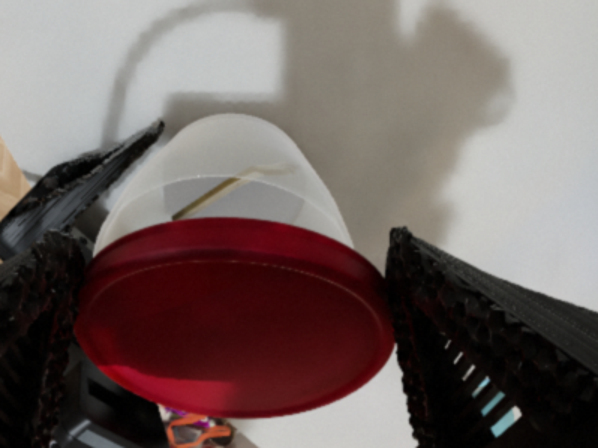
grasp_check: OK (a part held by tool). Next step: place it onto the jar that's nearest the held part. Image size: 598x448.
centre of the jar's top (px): (223, 294)
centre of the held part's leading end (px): (233, 335)
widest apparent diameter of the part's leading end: 315 px
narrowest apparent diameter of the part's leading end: 181 px
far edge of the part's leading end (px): (228, 398)
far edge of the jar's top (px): (219, 372)
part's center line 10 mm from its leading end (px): (231, 362)
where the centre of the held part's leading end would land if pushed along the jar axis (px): (234, 304)
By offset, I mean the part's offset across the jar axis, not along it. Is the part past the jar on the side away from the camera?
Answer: Yes
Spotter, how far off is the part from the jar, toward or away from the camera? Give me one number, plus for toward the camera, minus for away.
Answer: -4 mm
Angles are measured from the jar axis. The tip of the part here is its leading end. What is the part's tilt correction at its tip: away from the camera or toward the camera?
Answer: The tip needs 8° away from the camera.
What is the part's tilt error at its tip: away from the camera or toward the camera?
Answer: The tip is off by 8° toward the camera.
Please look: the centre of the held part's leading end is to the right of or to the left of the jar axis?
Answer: right
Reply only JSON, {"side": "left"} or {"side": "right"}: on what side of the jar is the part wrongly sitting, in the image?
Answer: {"side": "right"}
